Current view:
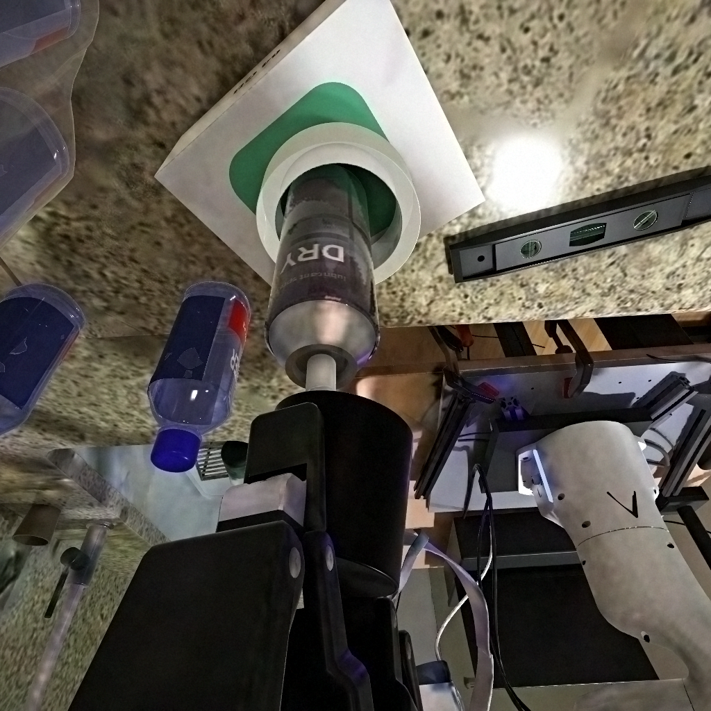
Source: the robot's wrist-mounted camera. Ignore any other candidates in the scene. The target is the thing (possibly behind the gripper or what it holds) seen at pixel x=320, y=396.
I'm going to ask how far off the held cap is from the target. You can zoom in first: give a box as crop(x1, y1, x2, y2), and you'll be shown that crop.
crop(230, 300, 470, 540)
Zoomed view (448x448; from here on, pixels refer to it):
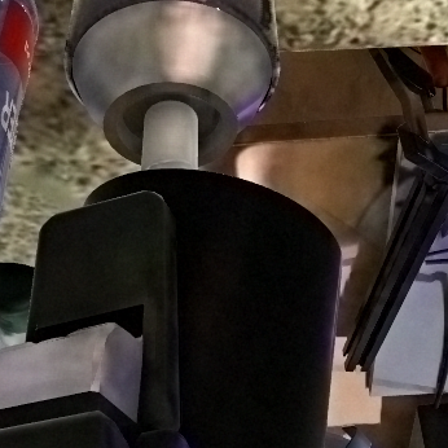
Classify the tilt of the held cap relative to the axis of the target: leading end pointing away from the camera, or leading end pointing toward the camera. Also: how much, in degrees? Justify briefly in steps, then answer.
If it were straight, the held cap would be seen about 58° from end-on
It's seen about 61° from end-on
Its rear end leans 61 - 58 = 3° away from the camera, so its leading end points toward the camera
Final answer: Toward, 3°
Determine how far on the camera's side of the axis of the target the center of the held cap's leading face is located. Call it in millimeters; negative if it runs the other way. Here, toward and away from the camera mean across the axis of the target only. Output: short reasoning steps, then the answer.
Leading end at (209, 246), target at (169, 179)
Gap along the axis ≈ 17.5 mm
Pushed straight on, it lands at (209, 174)
Its miss has a component of 5.1 px toward the camera
Scale that way ≈ 2.9 px/mm
Offset = 5.1 / 2.9 = 1.8 mm
Final answer: 1.8
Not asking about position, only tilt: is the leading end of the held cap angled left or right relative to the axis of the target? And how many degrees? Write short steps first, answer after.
Leading end at (209, 246)
20 mm back along its center line: (187, 344)
If it were straight, that would be at (210, 344)
The difference has a component of 22.9 px left
At about 5.65 px/mm, that's 22.9 / 5.65 = 4.1 mm
Its rear end leans asin(4.1 / 20) = 12° that way, so its leading end points right
Final answer: Right, 12°
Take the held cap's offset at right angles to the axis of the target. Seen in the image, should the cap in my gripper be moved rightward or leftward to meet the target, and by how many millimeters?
Leftward, 8.4 mm
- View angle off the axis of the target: 53°
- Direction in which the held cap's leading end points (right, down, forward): [0.18, -0.75, 0.64]
